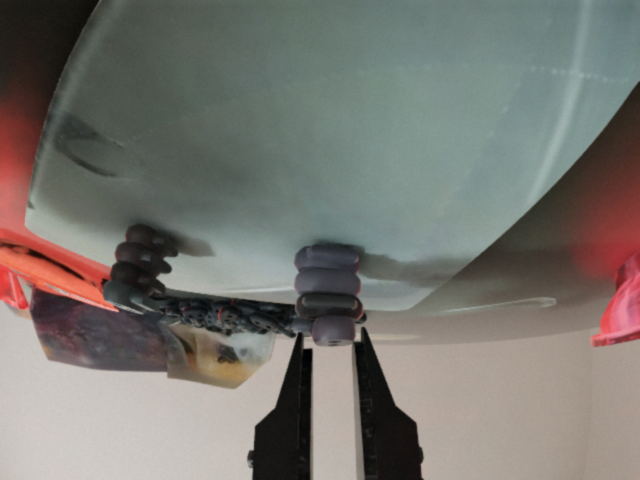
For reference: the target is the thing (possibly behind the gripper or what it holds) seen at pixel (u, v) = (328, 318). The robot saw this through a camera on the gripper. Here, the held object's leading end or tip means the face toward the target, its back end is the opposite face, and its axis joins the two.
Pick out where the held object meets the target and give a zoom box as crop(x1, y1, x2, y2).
crop(260, 260, 410, 410)
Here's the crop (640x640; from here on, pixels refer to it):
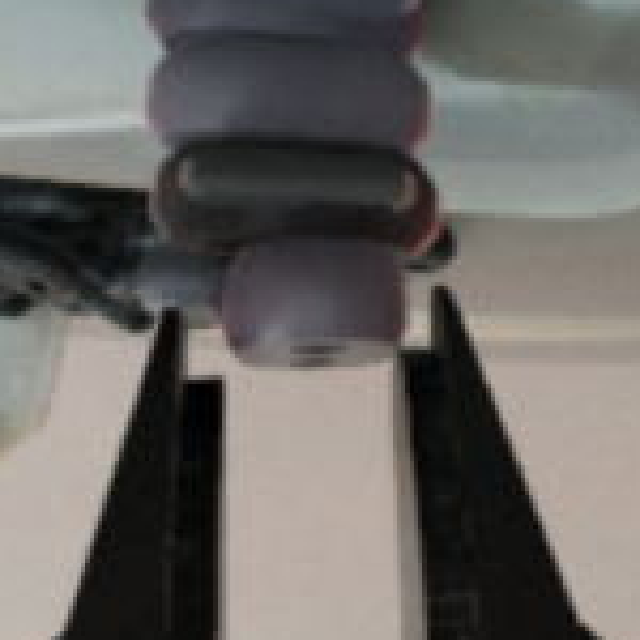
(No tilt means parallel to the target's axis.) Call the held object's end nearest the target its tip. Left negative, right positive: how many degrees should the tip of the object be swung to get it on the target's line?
5°
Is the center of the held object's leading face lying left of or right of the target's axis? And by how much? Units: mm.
2 mm right
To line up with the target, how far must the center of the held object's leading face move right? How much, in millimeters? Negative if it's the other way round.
-2
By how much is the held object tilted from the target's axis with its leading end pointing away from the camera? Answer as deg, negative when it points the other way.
+2
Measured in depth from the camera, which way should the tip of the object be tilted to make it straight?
Toward the camera
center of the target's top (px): (292, 250)
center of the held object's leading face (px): (313, 263)
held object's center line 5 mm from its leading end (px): (314, 327)
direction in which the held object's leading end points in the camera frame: [-0.01, -0.89, 0.46]
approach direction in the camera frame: [0.08, -0.90, 0.42]
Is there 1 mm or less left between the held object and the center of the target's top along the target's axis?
yes
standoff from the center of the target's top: 1 mm
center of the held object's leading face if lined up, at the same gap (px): (292, 262)
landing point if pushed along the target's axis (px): (314, 252)
